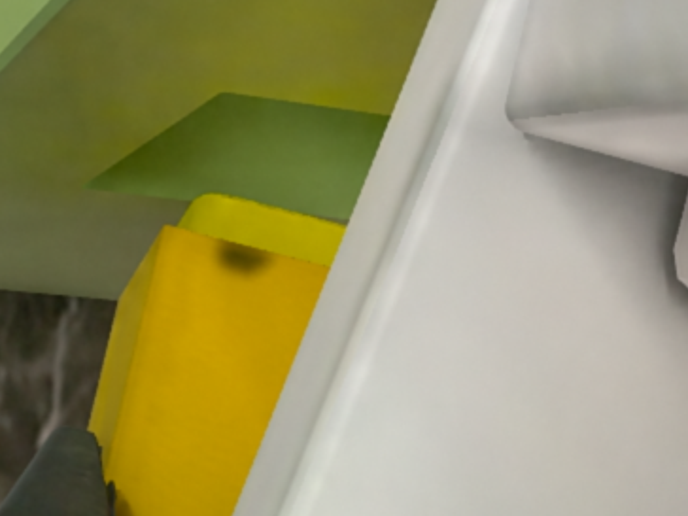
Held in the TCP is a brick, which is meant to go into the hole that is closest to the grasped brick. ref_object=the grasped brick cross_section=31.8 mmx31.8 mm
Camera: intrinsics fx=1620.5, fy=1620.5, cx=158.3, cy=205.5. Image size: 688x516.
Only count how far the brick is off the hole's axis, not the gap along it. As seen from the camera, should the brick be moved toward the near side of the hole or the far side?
near

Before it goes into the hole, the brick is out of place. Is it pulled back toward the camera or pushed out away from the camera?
Pushed out

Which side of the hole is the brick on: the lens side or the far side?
the far side

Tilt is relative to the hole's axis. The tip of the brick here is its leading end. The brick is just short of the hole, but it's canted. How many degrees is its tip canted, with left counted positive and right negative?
-11°

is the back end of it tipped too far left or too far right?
left

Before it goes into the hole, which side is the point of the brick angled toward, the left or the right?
It's angled toward the right.

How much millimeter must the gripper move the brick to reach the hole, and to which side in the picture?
1 mm to the right

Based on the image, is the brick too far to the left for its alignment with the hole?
Yes

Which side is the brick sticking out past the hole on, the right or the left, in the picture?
left

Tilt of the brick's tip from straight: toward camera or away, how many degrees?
Away, 4°
